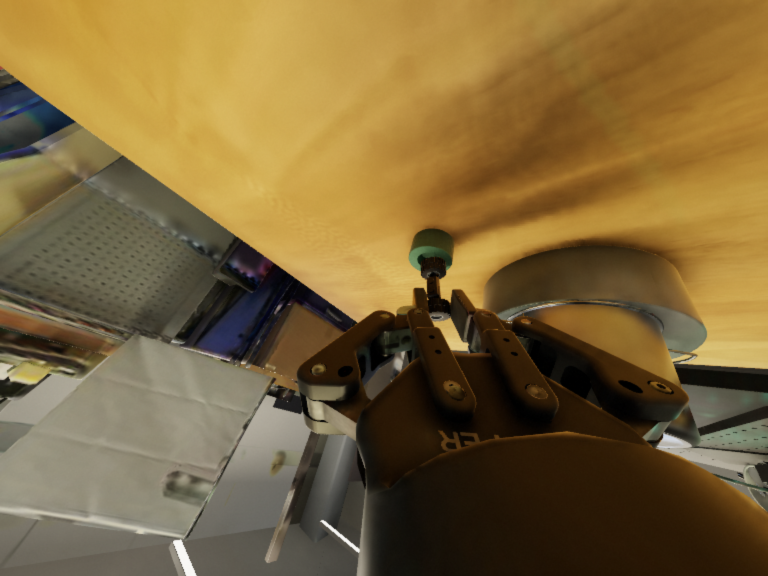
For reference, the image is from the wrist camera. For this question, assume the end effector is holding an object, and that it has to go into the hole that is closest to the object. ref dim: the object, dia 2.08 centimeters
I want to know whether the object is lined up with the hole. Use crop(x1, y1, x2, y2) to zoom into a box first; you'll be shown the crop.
crop(370, 220, 480, 330)
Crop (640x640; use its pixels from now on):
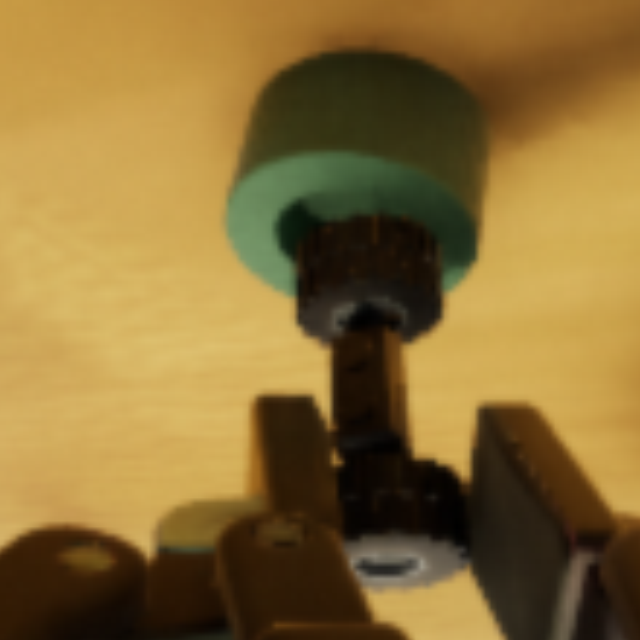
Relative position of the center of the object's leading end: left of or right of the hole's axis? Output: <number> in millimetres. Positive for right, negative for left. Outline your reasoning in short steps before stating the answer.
Leading end at (365, 252), hole at (347, 239)
Gap along the axis ≈ 3.6 mm
Pushed straight in, it lands at (368, 233)
Its miss has a component of 19.6 px right
Scale that way ≈ 6.88 px/mm
Offset = 19.6 / 6.88 = 2.8 mm
So: 2.8
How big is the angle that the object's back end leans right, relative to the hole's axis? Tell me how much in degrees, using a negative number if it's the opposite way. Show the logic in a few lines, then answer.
Leading end at (365, 252)
30 mm back along its center line: (378, 435)
If it were straight, that would be at (332, 426)
The difference has a component of 47.0 px right
At about 7.6 px/mm, that's 47.0 / 7.6 = 6.2 mm
Its back end leans asin(6.2 / 30) = 12° that way, so its leading end points left
So: 12
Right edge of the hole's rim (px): (421, 251)
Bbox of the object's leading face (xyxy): [293, 209, 438, 291]
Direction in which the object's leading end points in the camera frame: [0.05, -0.88, 0.48]
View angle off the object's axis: 55°
